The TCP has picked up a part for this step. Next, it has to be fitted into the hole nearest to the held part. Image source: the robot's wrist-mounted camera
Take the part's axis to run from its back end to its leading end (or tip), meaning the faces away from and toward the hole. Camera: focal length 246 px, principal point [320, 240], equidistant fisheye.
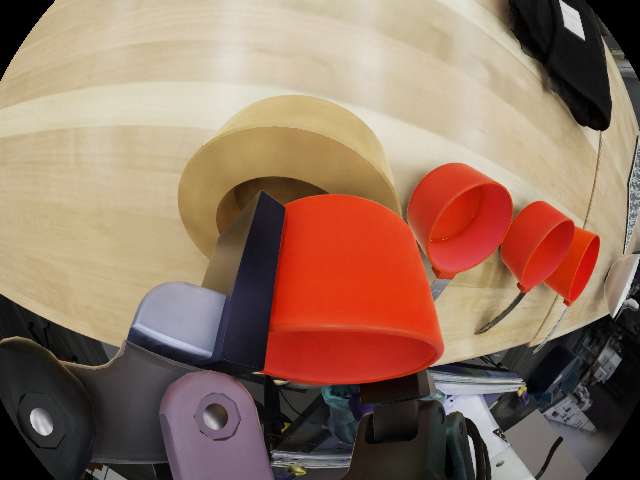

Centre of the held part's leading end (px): [334, 254]
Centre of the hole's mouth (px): [283, 236]
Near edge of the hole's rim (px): [286, 176]
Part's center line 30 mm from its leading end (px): [331, 347]
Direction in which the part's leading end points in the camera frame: [0.05, -0.74, 0.67]
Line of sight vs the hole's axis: 48 deg
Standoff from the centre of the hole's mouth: 11.6 mm
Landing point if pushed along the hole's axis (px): [335, 228]

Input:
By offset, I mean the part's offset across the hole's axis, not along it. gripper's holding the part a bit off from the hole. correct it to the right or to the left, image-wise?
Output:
to the left

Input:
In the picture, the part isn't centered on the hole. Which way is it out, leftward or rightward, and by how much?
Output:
Rightward, 17.9 mm

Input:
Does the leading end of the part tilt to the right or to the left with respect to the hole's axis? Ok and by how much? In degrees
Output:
Left, 1 deg

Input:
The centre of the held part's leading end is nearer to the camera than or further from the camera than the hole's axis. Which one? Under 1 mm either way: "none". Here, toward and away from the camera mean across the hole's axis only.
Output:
Nearer

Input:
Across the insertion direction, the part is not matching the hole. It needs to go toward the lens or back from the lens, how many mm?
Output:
Back from the lens, 8.2 mm.
